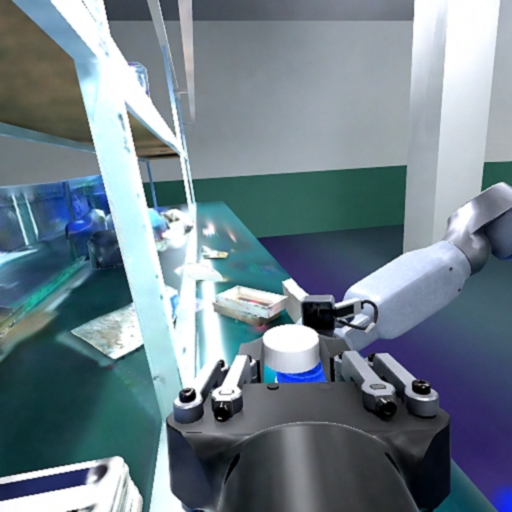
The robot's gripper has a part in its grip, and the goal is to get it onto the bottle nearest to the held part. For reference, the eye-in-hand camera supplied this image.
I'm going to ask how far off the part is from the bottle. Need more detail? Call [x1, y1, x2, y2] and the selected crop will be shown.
[250, 310, 350, 410]
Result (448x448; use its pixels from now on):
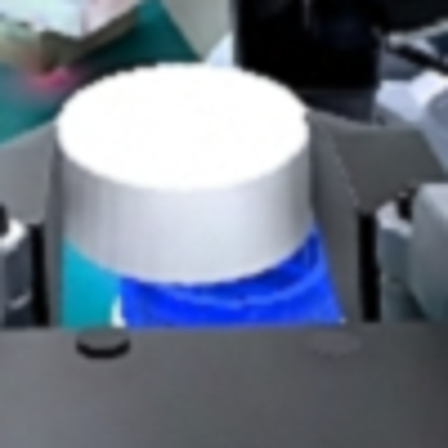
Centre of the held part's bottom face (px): (186, 213)

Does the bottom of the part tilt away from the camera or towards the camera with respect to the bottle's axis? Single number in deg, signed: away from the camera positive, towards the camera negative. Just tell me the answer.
-1
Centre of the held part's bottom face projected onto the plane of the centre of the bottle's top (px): (187, 239)

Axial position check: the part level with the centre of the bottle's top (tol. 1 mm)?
No
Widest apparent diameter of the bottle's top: 211 px
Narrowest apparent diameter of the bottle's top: 117 px
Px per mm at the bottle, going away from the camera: 3.9
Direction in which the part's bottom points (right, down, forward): [0.06, 0.97, 0.23]
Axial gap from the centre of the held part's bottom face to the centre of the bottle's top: 4.2 mm
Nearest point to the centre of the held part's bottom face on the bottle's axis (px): (227, 219)
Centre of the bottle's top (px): (228, 245)

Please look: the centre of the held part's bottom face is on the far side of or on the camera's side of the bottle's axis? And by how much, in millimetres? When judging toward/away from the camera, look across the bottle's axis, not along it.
Far side, 1.6 mm

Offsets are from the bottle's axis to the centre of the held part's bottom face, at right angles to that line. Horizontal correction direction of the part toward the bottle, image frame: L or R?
R

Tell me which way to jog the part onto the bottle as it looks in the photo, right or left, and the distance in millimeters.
Right, 5.9 millimeters
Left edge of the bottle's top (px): (123, 245)
